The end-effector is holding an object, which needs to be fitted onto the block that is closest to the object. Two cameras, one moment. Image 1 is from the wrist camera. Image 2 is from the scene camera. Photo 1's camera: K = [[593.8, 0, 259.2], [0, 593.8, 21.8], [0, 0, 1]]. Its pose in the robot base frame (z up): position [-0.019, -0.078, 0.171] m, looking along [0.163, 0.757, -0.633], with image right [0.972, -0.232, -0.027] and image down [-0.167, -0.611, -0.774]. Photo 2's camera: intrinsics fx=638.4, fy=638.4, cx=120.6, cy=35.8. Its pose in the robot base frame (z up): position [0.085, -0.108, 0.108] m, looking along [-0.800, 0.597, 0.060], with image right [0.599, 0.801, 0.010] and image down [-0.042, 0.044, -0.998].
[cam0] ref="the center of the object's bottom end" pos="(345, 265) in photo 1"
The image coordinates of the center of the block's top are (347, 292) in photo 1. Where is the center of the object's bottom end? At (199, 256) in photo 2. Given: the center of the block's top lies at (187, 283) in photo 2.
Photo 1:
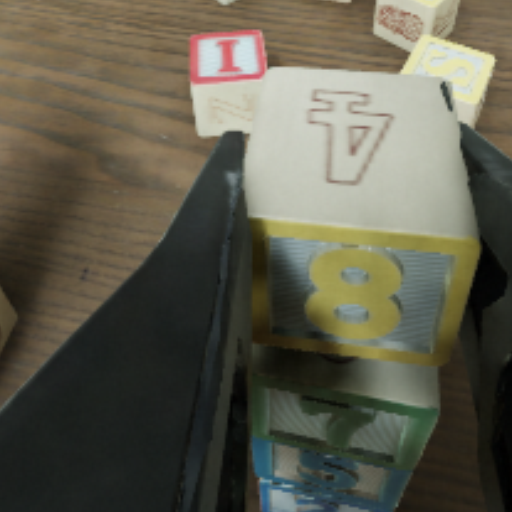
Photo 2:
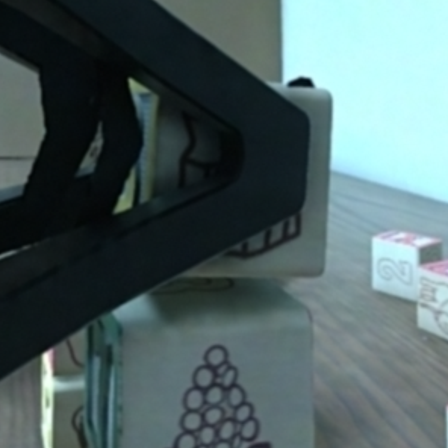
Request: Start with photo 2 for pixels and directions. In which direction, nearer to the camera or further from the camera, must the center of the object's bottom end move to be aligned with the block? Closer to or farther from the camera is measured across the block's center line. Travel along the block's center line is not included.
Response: Nearer
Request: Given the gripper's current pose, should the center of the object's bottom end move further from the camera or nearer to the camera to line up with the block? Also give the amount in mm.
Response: Nearer, 1.4 mm
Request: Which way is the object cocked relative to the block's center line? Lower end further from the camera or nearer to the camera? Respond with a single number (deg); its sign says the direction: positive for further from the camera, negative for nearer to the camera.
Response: -3
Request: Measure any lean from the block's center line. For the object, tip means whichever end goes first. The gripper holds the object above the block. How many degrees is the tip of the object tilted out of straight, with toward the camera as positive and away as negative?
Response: +3°
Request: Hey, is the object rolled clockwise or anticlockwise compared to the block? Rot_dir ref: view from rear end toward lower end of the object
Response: Anticlockwise
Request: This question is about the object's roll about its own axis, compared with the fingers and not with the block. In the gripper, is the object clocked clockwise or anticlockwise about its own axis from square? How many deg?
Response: Clockwise, 8°
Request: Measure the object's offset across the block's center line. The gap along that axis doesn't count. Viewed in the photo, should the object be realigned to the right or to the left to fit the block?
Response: Left
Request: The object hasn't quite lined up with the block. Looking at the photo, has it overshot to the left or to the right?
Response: It has overshot to the right.
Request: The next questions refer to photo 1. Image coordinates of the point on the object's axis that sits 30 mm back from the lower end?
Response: (355, 137)
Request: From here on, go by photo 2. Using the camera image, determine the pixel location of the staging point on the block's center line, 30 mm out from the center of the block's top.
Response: (188, 105)
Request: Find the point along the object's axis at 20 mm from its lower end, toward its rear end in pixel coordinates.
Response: (208, 138)
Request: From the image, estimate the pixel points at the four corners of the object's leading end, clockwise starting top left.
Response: (96, 234), (241, 239), (325, 282), (142, 279)
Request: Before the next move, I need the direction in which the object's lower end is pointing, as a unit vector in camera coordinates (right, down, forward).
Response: [-0.08, 0.99, -0.10]
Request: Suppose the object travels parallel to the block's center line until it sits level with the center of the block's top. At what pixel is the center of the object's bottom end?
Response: (199, 281)
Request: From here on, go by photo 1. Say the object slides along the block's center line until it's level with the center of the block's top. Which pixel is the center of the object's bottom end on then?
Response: (344, 278)
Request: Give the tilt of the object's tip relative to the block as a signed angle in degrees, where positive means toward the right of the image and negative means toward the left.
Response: +2°
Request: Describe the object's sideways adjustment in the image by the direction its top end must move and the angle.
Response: Right, 2°
